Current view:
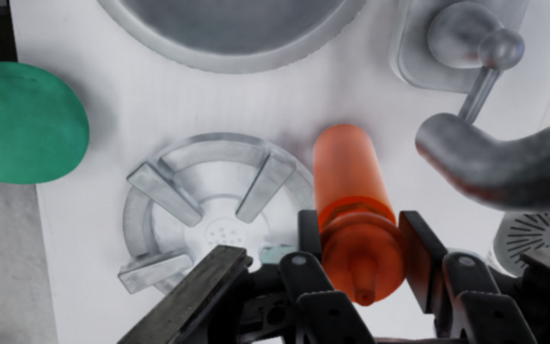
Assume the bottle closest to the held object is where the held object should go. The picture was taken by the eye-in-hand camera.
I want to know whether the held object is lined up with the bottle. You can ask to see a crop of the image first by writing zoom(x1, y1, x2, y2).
zoom(220, 94, 470, 344)
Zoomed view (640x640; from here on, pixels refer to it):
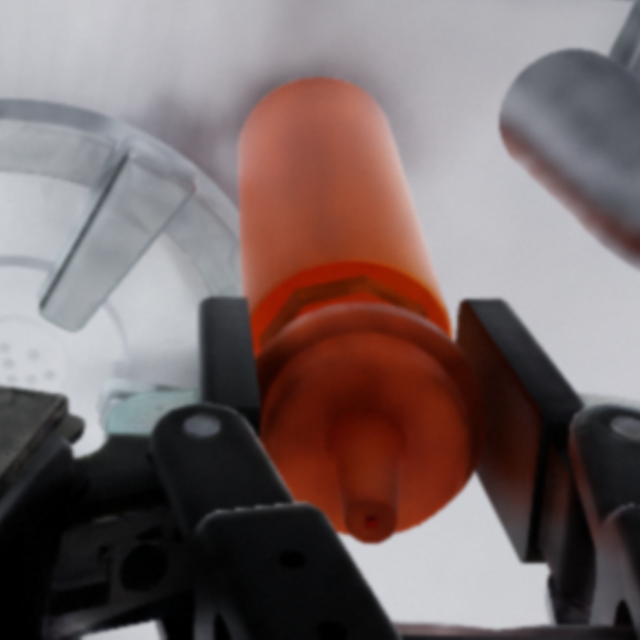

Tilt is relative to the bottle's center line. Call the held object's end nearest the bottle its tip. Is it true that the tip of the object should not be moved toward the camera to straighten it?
No

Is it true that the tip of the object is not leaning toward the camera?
Yes

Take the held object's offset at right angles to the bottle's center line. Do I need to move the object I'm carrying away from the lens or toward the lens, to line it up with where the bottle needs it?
I need to move it away from the lens.

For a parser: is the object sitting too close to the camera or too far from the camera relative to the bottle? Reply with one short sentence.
It is too close to the camera.

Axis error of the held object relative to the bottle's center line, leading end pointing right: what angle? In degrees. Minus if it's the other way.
1.0
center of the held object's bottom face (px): [359, 412]
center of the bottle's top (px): [348, 361]
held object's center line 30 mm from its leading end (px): [385, 515]
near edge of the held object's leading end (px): [329, 303]
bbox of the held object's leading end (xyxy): [241, 299, 480, 518]
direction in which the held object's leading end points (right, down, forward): [0.10, -0.23, 0.97]
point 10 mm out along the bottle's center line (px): [359, 397]
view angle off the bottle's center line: 35.1 deg
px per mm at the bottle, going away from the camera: 5.0

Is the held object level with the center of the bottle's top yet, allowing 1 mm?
no
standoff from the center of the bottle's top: 18.5 mm
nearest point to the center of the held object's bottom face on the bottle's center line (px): [369, 431]
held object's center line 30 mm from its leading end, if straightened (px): [402, 559]
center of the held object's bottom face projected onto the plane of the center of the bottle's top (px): [340, 343]
